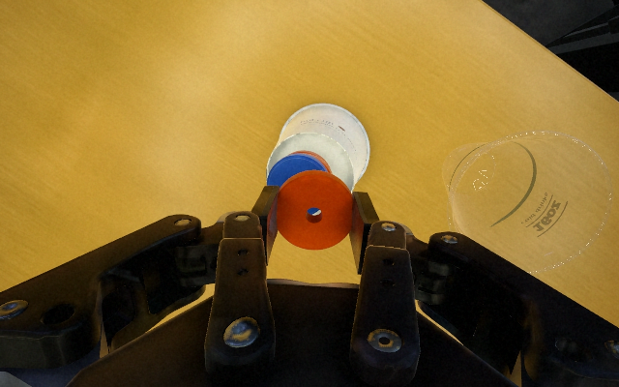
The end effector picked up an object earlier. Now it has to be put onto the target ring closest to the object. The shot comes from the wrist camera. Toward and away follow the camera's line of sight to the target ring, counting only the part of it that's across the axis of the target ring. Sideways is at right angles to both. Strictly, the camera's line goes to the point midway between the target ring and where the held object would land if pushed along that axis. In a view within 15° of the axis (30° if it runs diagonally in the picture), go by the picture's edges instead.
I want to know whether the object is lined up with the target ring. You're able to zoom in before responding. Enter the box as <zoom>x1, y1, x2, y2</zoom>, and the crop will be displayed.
<zoom>250, 110, 420, 280</zoom>
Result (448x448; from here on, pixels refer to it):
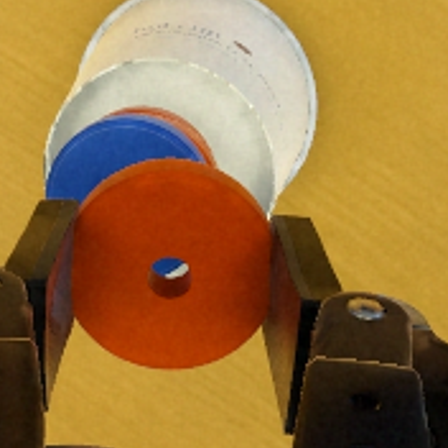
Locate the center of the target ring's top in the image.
(126, 205)
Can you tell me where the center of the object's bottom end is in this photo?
(170, 255)
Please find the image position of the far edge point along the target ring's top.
(93, 276)
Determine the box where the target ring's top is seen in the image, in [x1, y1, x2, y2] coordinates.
[44, 121, 209, 283]
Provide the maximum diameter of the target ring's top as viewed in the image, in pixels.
169 px
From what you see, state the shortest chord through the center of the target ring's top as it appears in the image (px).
158 px
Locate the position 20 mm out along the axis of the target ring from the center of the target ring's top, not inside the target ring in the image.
(110, 232)
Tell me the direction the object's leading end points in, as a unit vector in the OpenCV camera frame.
[0.03, -0.36, 0.93]
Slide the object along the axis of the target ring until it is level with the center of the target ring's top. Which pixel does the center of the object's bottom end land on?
(187, 204)
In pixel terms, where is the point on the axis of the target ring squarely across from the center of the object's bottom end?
(97, 254)
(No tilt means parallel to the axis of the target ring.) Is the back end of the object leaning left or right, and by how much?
Right, 7°
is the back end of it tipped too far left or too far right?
right
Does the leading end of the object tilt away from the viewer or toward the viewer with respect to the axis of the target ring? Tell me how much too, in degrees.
toward, 2 degrees
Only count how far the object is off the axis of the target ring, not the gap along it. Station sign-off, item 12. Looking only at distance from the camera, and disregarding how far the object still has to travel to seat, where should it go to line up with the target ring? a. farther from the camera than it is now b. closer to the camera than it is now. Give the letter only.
a
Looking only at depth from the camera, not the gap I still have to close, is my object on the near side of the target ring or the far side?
It's on the near side.
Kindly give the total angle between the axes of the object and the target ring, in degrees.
7 degrees
